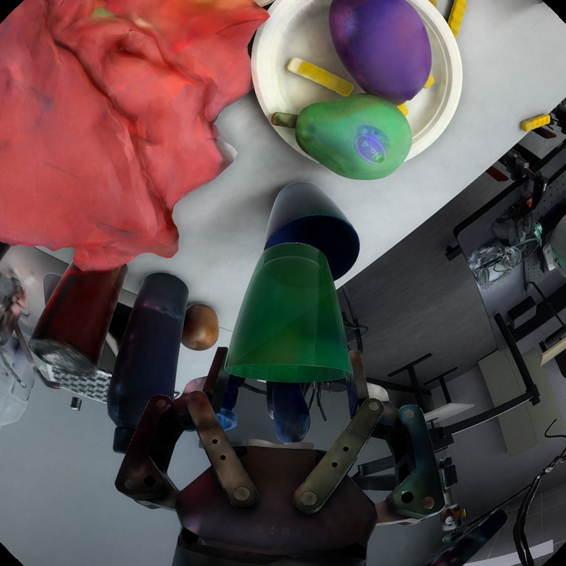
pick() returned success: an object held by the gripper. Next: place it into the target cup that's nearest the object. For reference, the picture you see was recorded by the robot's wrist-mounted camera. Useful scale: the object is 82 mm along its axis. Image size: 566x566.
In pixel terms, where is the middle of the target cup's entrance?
x=312, y=255
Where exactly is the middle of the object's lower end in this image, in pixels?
x=292, y=262
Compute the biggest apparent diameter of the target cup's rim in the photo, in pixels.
94 px
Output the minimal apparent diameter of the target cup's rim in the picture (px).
69 px
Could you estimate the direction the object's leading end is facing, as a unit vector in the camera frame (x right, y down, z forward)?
[0.04, -0.88, 0.47]
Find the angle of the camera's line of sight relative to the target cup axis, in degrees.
43 degrees
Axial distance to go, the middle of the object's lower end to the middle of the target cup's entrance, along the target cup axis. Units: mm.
12.0 mm
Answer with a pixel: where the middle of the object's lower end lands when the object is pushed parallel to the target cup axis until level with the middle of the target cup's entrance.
x=291, y=251
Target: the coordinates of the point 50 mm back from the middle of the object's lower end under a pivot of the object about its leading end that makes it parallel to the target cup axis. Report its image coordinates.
x=301, y=318
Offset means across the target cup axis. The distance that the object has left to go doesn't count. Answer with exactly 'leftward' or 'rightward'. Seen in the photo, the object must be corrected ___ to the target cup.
rightward
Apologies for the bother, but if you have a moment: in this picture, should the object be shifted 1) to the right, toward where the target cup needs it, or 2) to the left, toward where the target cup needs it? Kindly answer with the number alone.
1
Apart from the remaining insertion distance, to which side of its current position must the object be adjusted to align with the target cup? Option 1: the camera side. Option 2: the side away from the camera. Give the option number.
2
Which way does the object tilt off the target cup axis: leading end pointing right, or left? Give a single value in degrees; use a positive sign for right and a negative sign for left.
+9
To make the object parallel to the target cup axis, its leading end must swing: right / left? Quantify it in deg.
Left, 9 degrees
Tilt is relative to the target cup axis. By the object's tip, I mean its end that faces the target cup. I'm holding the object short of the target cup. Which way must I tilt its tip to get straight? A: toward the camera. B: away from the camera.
B
